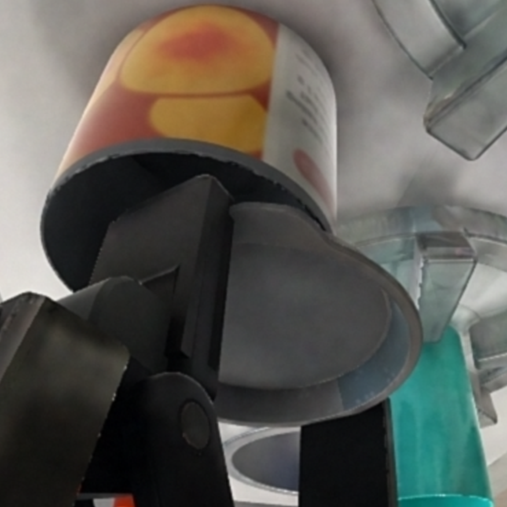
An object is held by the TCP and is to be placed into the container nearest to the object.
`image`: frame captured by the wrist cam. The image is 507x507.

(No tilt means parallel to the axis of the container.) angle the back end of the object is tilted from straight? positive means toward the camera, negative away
+5°
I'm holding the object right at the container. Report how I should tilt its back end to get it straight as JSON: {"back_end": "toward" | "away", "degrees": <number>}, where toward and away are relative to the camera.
{"back_end": "away", "degrees": 5}
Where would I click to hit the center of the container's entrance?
x=183, y=265
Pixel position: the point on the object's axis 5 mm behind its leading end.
x=257, y=336
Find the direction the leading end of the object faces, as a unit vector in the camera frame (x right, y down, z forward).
[0.06, -0.73, 0.68]
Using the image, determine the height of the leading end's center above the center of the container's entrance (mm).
6 mm
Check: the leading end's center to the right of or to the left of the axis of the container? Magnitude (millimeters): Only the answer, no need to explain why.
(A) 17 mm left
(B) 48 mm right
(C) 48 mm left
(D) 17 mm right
D
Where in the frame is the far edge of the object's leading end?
x=243, y=385
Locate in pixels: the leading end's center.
x=259, y=316
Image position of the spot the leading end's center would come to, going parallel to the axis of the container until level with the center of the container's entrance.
x=261, y=291
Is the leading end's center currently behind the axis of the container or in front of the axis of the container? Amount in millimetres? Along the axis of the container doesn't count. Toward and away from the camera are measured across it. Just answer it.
behind, 5 mm
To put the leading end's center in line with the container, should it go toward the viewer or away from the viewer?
toward
